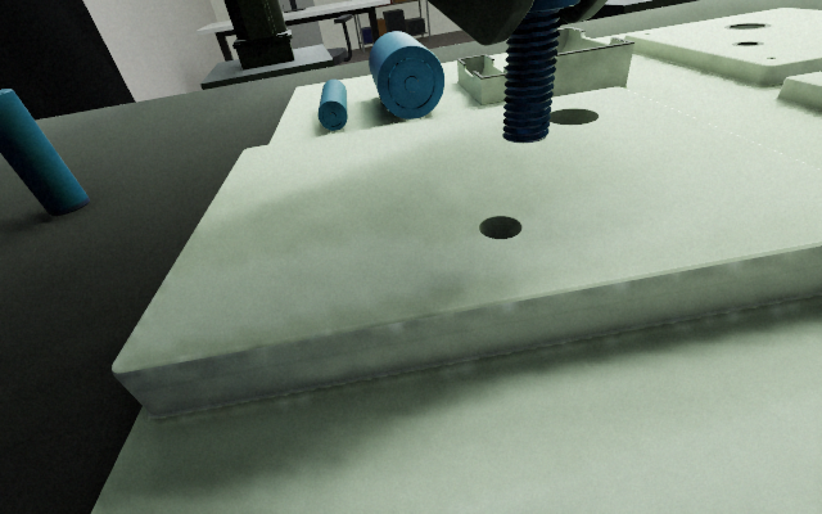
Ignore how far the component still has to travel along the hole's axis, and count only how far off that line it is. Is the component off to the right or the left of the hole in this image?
The right
